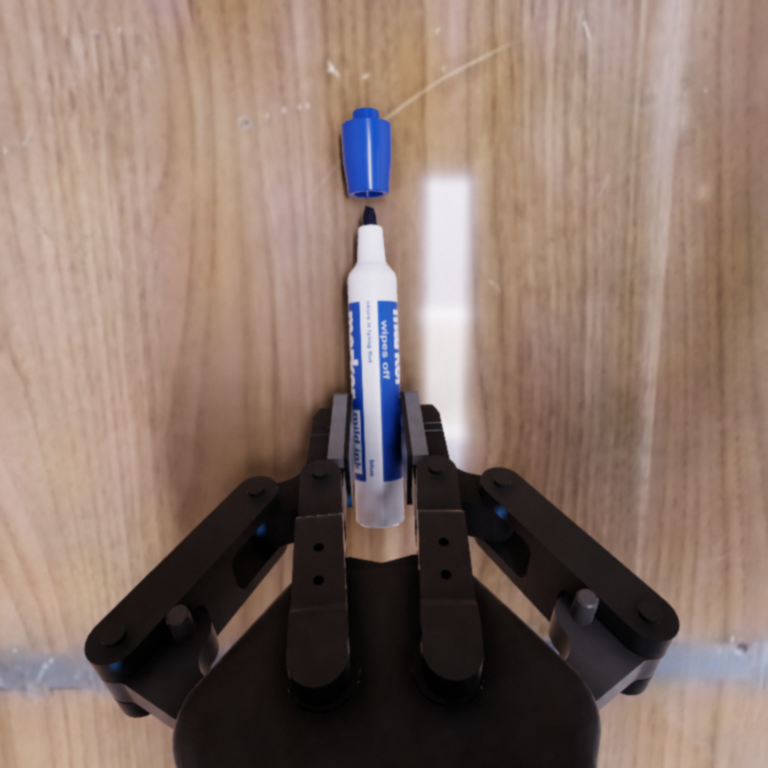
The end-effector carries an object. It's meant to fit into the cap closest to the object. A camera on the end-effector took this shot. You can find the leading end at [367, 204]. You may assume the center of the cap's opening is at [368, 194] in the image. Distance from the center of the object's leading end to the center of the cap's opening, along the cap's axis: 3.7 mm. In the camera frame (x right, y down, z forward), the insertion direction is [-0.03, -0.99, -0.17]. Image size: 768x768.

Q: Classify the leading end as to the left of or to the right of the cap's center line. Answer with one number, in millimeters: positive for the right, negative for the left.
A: 0
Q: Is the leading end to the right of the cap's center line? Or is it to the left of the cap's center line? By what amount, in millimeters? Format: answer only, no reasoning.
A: 0 mm
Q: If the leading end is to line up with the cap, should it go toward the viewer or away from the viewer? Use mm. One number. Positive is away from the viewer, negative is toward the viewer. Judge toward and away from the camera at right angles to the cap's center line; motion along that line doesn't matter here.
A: 2
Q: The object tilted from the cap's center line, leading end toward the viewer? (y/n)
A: No
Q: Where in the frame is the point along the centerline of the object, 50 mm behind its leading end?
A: [372, 341]
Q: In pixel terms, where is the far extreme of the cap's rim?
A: [368, 197]
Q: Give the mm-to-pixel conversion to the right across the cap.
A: 2.7
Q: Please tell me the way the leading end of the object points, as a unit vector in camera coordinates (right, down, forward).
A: [-0.03, -1.00, -0.05]
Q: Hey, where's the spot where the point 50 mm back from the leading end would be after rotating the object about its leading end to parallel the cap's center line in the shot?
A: [372, 340]
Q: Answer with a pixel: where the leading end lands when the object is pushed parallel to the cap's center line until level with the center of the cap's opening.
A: [367, 193]
